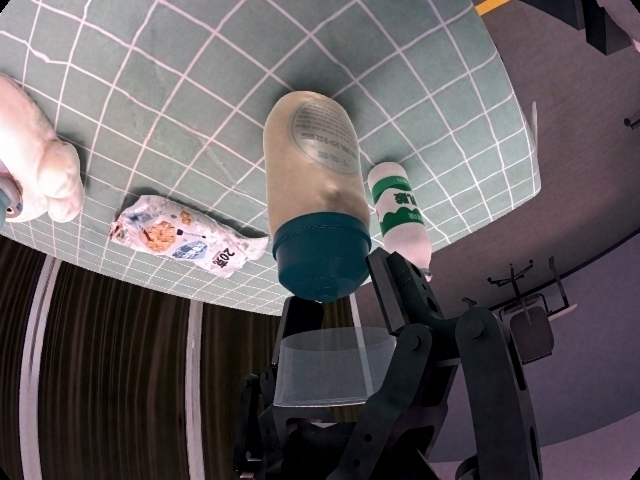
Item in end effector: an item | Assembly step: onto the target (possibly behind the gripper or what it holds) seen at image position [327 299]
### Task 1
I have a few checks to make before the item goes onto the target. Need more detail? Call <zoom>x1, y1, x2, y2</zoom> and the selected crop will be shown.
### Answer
<zoom>260, 270, 430, 440</zoom>
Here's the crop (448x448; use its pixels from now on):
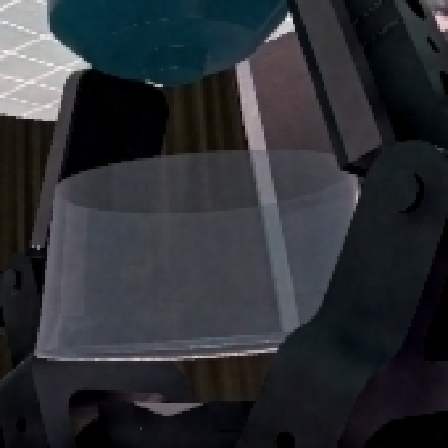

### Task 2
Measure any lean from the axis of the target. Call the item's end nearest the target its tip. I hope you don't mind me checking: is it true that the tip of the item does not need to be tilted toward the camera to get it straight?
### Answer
No

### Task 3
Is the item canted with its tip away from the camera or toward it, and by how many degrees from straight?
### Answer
Tip away from the camera, 2°

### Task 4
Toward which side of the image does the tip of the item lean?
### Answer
Right

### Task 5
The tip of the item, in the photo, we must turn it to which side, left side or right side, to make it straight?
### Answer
left

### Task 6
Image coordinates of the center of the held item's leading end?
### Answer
(205, 188)

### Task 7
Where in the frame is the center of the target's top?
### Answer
(176, 77)

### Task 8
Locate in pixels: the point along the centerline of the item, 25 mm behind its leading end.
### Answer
(216, 341)

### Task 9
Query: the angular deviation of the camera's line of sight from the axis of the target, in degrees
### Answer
71°

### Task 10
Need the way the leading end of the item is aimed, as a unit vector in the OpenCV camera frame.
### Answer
[-0.05, -0.84, 0.55]

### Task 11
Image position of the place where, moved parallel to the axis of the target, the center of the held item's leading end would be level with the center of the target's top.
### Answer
(192, 74)

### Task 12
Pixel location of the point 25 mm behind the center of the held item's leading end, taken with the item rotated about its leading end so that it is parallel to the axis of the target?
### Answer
(222, 341)
